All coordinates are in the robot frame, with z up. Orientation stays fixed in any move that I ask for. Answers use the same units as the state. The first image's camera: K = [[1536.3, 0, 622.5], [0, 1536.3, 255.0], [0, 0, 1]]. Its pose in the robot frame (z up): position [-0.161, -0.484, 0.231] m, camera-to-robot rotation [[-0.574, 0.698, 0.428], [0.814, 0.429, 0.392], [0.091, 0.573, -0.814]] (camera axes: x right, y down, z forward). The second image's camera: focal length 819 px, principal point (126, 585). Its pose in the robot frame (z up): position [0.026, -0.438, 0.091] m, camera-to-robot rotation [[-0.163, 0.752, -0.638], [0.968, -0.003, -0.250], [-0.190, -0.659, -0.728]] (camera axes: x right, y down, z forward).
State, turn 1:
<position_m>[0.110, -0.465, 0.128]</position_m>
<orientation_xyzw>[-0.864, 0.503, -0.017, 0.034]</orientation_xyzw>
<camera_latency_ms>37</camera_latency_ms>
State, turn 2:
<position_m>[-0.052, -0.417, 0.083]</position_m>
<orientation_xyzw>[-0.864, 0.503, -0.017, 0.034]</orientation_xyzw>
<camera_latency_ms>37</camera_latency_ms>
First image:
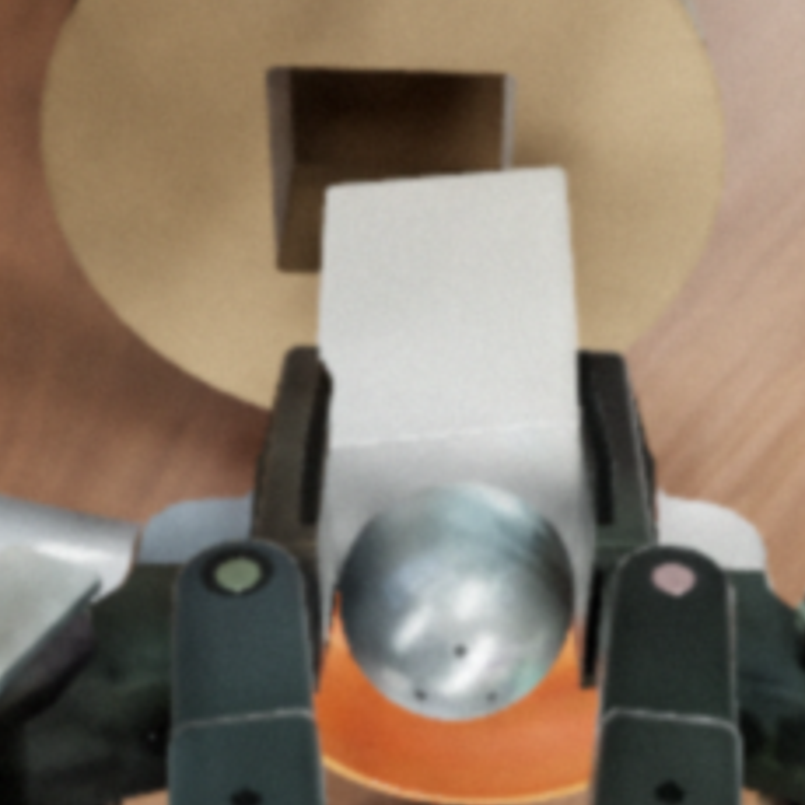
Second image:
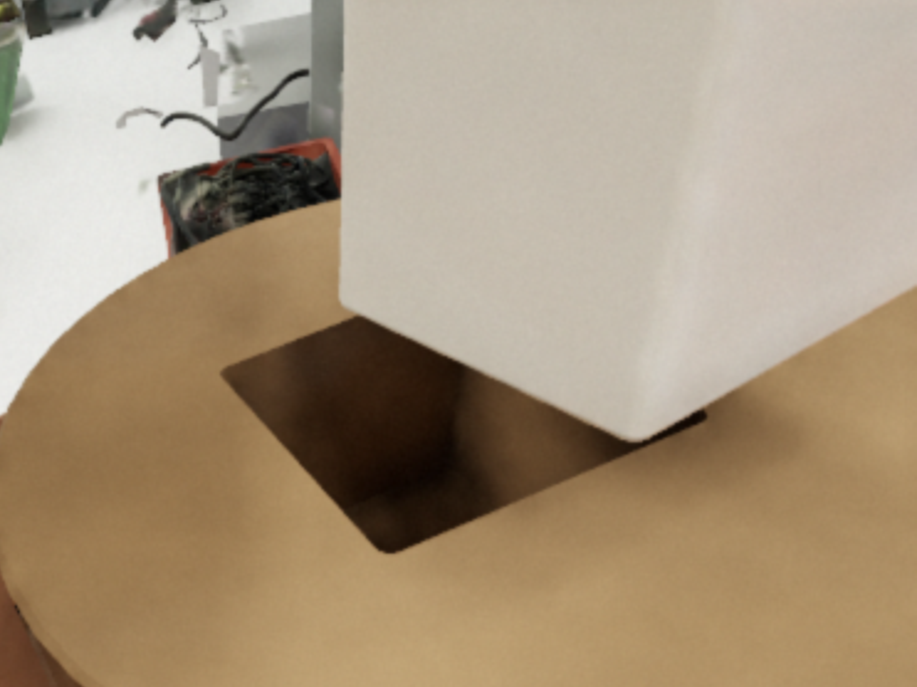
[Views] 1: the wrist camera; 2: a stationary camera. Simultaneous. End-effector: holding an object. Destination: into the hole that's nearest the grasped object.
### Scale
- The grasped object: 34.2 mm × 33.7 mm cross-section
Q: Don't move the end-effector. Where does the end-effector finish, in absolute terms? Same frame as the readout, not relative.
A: [-0.052, -0.417, 0.083]
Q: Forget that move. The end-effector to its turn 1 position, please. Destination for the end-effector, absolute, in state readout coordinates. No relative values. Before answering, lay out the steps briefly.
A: Now at [-0.052, -0.417, 0.083]
Move by [0.162, -0.048, 0.045]
x: -0.052 + 0.162 = 0.110
y: -0.417 - 0.048 = -0.465
z: 0.083 + 0.045 = 0.128
Answer: [0.110, -0.465, 0.128]
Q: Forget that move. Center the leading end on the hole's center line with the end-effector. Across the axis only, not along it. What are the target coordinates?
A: [-0.055, -0.430, 0.083]
